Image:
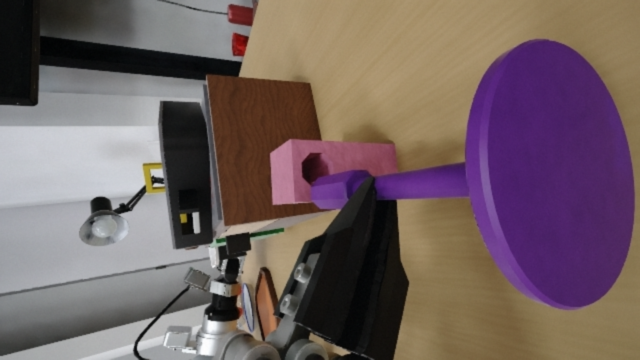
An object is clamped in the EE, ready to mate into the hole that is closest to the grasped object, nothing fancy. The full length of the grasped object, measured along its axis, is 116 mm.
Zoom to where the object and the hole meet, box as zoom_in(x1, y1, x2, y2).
zoom_in(260, 110, 410, 260)
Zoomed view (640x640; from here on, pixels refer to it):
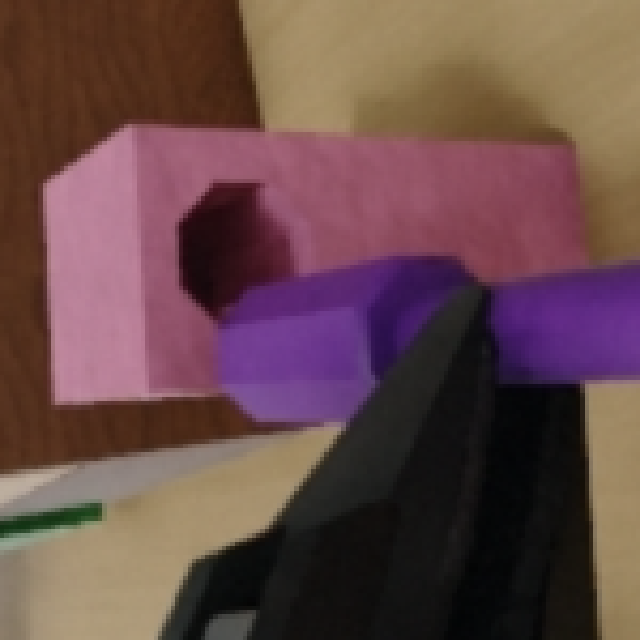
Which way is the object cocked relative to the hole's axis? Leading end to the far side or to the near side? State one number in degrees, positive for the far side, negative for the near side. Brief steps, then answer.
If it were straight, the object would be seen about 27° from end-on
It's seen about 25° from end-on
Its back end leans 27 - 25 = 2° to the near side, so its leading end points to the far side
Answer: 2
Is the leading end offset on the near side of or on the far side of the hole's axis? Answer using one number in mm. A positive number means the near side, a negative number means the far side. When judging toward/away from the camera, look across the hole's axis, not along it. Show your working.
Leading end at (275, 353), hole at (247, 255)
Gap along the axis ≈ 10.2 mm
Pushed straight in, it lands at (243, 358)
Its miss has a component of 27.8 px to the near side
Scale that way ≈ 6.19 px/mm
Offset = 27.8 / 6.19 = 4.5 mm
Answer: 4.5
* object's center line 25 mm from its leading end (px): (365, 345)
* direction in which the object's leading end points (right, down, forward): [-0.41, 0.08, 0.91]
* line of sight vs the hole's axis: 27 deg
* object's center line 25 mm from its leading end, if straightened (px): (370, 340)
